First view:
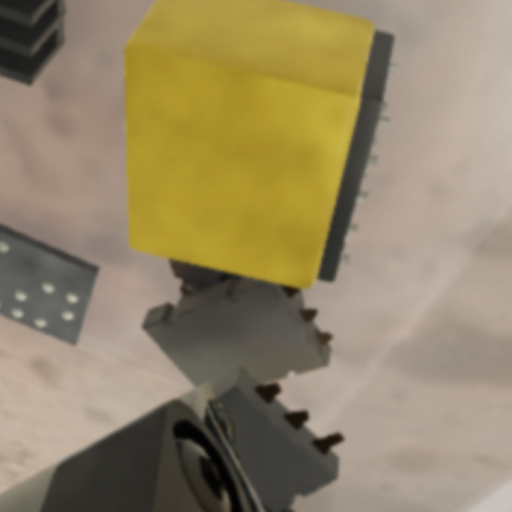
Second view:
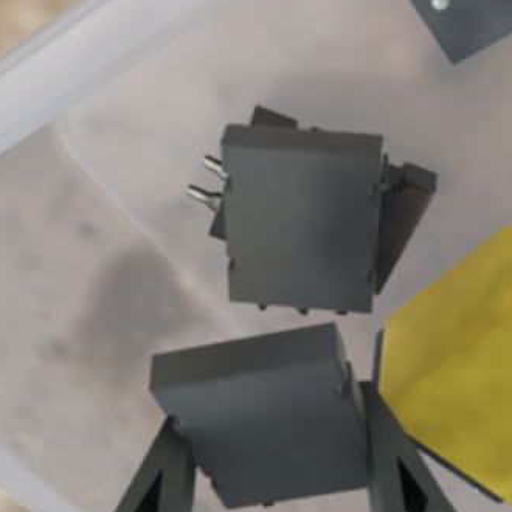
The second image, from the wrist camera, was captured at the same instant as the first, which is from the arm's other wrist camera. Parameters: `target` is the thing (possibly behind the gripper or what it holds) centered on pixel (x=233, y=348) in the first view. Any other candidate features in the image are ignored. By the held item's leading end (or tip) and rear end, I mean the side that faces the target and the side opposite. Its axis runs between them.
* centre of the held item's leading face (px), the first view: (226, 455)
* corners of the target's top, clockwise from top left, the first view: (139, 328), (268, 281), (328, 368), (205, 401)
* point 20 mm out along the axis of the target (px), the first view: (205, 440)
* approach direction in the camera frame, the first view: [0.19, -0.77, 0.61]
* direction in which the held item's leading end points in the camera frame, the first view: [0.13, -0.62, 0.77]
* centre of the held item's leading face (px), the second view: (275, 404)
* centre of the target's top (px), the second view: (300, 234)
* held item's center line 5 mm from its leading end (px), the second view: (276, 443)
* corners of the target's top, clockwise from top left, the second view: (219, 142), (382, 154), (372, 316), (228, 303)
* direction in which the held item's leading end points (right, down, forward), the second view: [-0.04, -0.73, 0.68]
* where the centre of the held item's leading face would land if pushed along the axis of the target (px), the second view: (303, 268)
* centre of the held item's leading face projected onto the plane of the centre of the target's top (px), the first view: (259, 337)

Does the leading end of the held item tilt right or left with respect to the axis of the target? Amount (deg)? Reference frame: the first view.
0 degrees

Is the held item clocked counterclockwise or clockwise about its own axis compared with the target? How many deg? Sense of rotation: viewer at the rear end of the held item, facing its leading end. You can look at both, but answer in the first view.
counterclockwise, 14 degrees

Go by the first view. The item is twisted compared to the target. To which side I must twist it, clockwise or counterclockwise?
Clockwise

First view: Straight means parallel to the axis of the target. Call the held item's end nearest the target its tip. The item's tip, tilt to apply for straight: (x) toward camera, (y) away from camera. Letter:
x

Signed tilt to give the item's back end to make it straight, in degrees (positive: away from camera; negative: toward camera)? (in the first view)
+13°

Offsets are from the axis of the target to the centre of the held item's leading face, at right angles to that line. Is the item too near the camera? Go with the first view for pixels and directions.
Yes

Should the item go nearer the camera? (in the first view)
No

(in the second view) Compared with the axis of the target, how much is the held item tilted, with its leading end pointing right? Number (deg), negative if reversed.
-10
